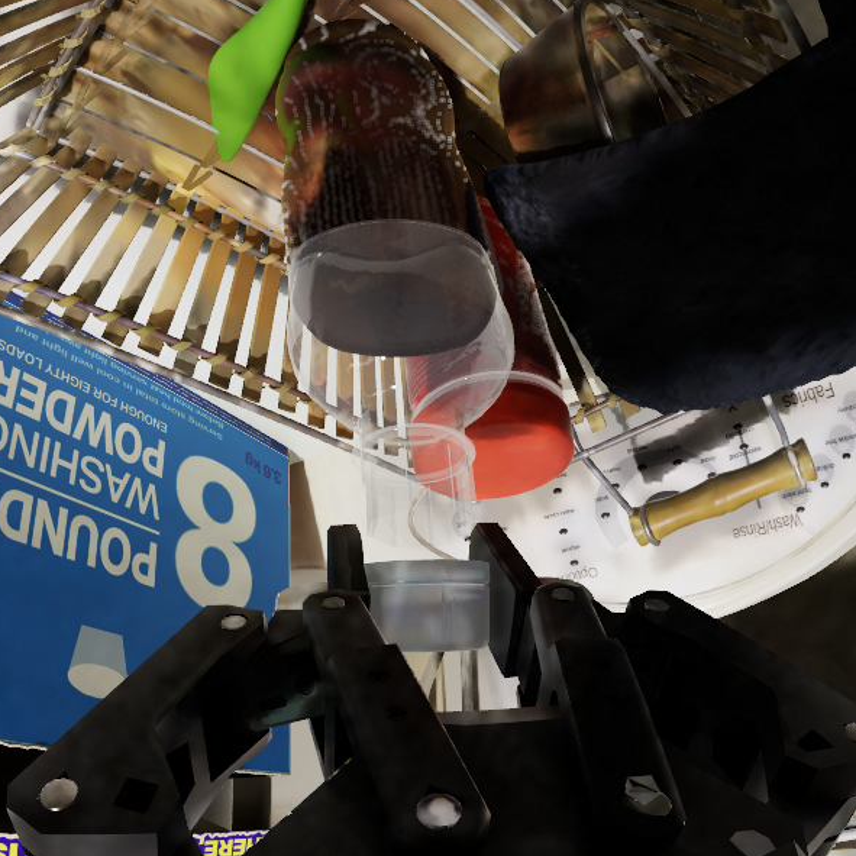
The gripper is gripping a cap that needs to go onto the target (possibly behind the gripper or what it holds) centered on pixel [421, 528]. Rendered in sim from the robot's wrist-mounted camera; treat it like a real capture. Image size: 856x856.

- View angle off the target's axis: 67°
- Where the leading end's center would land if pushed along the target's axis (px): (420, 531)
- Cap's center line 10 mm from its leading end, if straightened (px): (425, 606)

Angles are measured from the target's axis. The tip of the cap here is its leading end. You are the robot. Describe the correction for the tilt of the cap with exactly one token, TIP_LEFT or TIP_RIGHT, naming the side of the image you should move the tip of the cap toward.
TIP_LEFT

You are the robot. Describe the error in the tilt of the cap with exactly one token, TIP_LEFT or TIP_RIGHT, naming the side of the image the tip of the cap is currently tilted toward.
TIP_RIGHT

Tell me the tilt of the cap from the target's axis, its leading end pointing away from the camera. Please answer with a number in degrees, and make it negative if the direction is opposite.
-16

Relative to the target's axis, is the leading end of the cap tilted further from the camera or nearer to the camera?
Nearer
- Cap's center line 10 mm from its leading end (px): (423, 608)
